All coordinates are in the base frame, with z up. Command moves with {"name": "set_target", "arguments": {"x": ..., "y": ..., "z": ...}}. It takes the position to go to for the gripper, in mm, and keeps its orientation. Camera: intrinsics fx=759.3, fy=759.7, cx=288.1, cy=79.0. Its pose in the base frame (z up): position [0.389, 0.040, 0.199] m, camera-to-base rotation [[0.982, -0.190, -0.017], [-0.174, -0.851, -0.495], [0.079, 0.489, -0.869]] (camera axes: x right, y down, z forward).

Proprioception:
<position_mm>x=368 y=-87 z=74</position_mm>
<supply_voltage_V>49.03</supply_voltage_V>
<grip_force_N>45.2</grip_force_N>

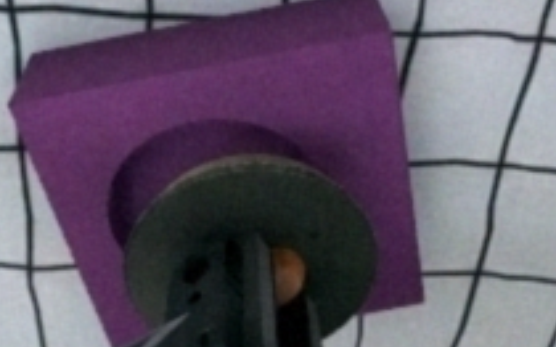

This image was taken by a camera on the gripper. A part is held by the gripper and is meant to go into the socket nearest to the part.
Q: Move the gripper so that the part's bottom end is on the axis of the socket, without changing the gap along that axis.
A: {"name": "set_target", "arguments": {"x": 358, "y": -94, "z": 74}}
